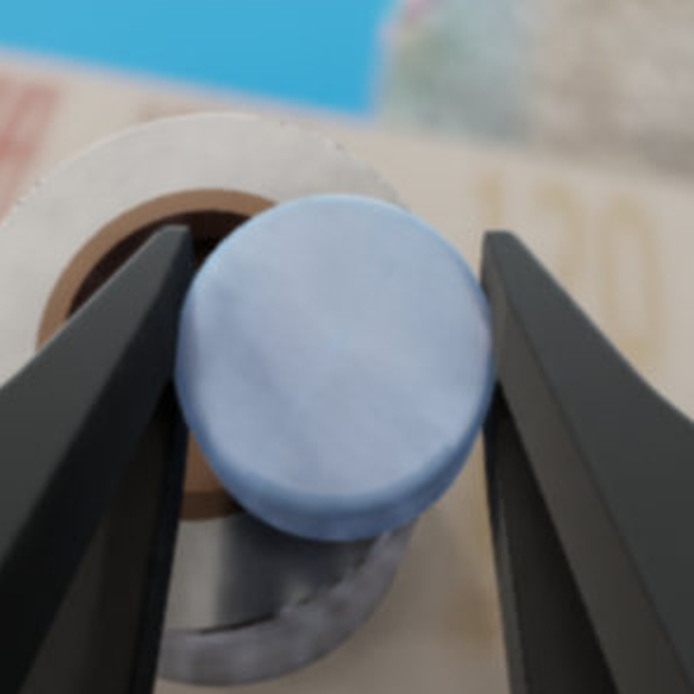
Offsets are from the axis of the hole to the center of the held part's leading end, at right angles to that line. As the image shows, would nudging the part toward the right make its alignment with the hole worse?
Yes
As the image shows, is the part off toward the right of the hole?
Yes
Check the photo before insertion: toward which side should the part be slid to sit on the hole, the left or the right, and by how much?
The left, 16 mm
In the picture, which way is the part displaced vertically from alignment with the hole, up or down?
Down
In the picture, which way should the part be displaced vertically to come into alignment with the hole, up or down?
Up
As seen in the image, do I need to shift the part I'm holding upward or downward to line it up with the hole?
upward
